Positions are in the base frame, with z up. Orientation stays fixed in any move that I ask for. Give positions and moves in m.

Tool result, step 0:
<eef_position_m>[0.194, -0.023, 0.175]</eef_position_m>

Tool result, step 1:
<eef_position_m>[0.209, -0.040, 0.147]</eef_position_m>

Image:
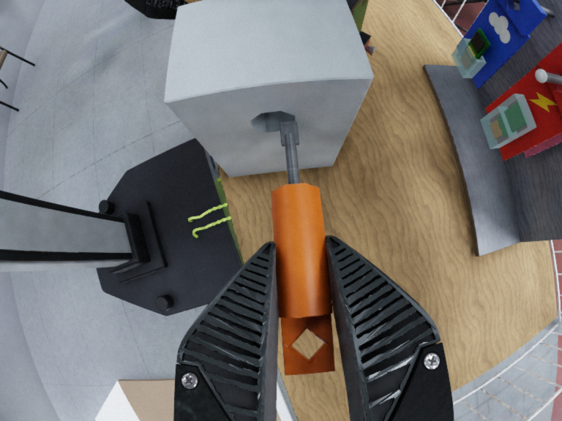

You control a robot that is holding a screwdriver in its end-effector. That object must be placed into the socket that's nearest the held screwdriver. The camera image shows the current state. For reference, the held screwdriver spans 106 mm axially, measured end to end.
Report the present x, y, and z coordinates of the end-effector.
[0.209, -0.040, 0.147]
